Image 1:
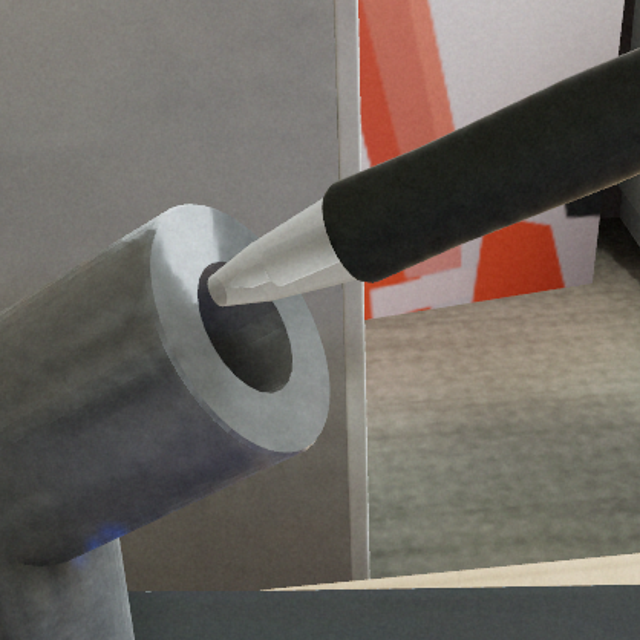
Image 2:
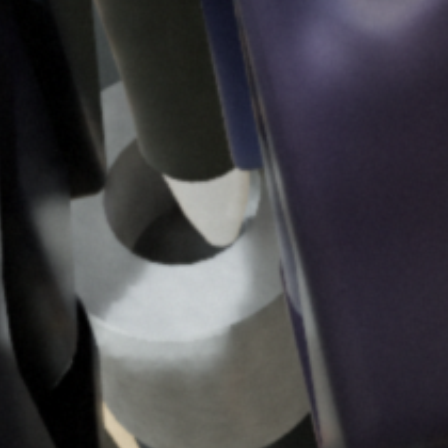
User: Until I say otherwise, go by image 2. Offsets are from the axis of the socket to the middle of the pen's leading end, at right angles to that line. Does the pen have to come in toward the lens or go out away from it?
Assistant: out
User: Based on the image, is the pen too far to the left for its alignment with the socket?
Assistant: No
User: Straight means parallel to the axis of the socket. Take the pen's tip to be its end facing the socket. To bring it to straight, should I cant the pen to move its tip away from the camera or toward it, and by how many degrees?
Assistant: Tip away from the camera, 6°
